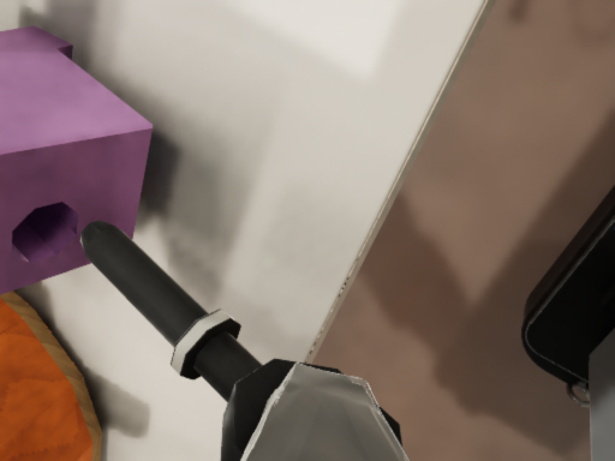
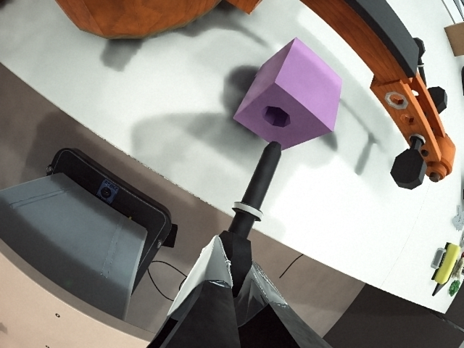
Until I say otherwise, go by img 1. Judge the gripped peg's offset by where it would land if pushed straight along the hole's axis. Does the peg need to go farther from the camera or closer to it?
Farther from the camera, by 3.2 mm.
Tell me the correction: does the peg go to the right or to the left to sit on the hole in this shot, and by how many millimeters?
To the left, 5.8 millimeters
